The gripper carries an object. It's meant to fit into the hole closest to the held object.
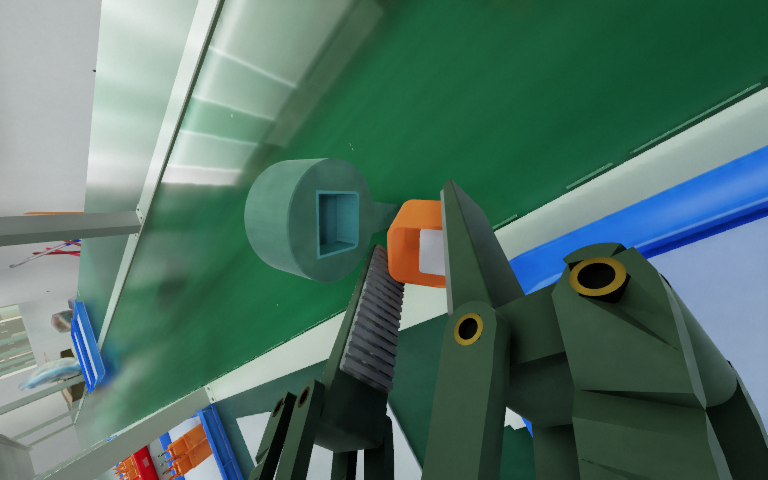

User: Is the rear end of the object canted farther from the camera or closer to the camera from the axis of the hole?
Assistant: Farther

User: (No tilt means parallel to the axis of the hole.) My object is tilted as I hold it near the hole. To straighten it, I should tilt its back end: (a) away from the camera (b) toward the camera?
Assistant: b

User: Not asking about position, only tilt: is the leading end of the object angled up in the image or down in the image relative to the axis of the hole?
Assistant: Down

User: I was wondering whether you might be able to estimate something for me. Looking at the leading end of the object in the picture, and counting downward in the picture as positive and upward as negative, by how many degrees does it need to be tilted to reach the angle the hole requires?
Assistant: -3°

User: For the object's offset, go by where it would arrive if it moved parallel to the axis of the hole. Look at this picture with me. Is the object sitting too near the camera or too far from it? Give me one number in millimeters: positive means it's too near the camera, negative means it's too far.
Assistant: -3.3 mm

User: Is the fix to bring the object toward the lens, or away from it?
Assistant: Toward the lens, 3.3 mm.

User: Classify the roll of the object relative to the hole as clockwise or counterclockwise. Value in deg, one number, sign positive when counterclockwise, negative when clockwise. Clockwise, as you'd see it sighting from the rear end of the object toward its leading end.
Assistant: +19
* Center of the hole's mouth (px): (340, 222)
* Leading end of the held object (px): (395, 237)
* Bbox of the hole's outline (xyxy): [318, 193, 357, 255]
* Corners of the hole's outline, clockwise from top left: (318, 193), (357, 194), (357, 245), (319, 255)
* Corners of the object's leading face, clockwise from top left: (401, 201), (402, 244), (388, 276), (386, 227)
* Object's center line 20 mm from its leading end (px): (433, 241)
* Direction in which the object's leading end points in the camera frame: [-0.96, -0.10, 0.27]
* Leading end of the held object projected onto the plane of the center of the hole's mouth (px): (342, 229)
